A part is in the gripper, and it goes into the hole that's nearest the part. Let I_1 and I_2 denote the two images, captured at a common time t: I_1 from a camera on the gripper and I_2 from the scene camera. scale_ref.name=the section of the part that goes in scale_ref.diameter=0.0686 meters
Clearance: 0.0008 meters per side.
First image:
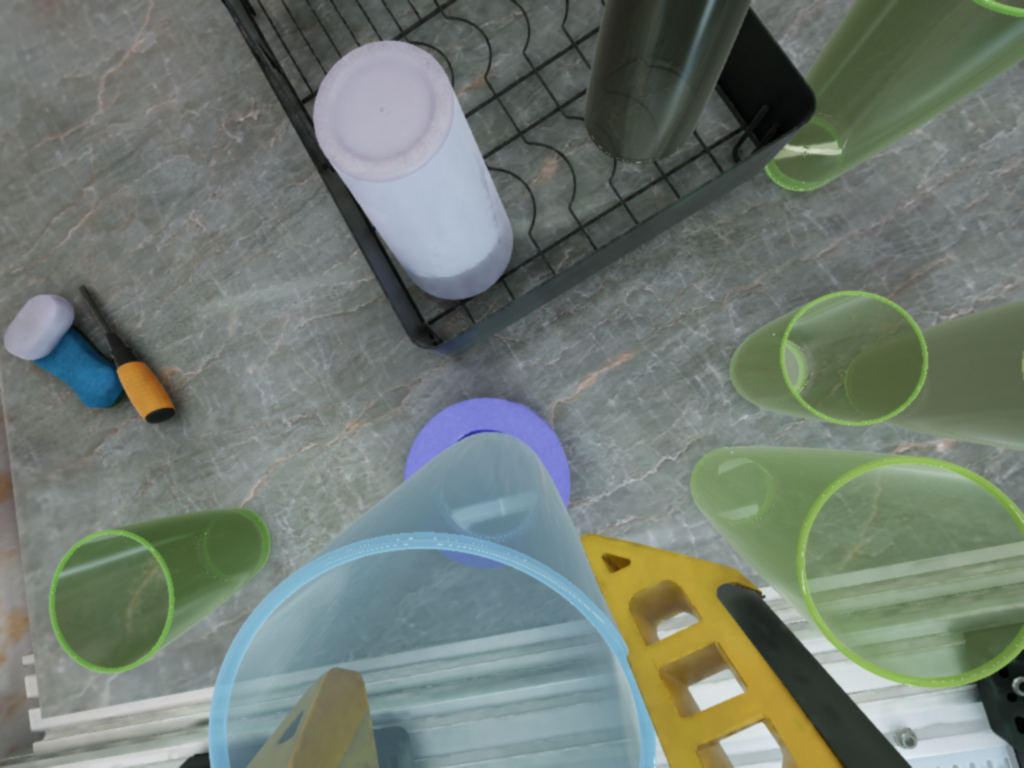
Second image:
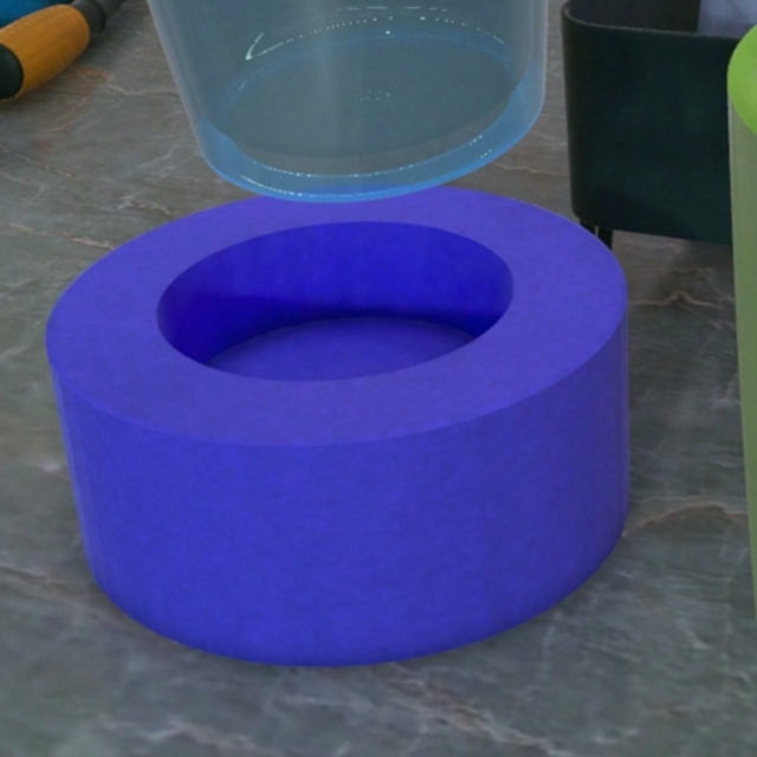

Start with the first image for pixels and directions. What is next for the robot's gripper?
Tilt the part's rear end 4 degrees left and 7 degrees up in the image, pivoting on its leading end. Move the part 10.1 mm left and 5.5 mm down in the image. Then push it straight in.
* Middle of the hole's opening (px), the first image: (485, 482)
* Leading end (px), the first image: (491, 487)
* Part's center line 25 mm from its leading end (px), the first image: (487, 504)
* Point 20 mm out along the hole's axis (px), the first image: (479, 488)
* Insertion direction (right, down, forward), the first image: [0.10, 0.05, 0.99]
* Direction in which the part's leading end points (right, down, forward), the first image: [0.02, -0.07, 1.00]
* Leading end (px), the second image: (370, 115)
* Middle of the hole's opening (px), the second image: (335, 294)
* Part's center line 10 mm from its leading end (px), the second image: (363, 66)
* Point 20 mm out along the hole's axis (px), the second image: (325, 200)
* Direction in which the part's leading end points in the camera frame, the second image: [0.14, 0.80, 0.58]
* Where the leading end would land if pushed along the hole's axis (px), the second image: (386, 302)
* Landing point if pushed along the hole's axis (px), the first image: (500, 474)

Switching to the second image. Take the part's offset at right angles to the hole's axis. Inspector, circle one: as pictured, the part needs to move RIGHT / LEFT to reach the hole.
Left

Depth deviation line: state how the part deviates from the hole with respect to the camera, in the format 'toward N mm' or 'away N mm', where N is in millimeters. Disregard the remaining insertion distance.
toward 5.8 mm

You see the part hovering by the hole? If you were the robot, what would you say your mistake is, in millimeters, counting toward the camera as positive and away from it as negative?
+5.8 mm
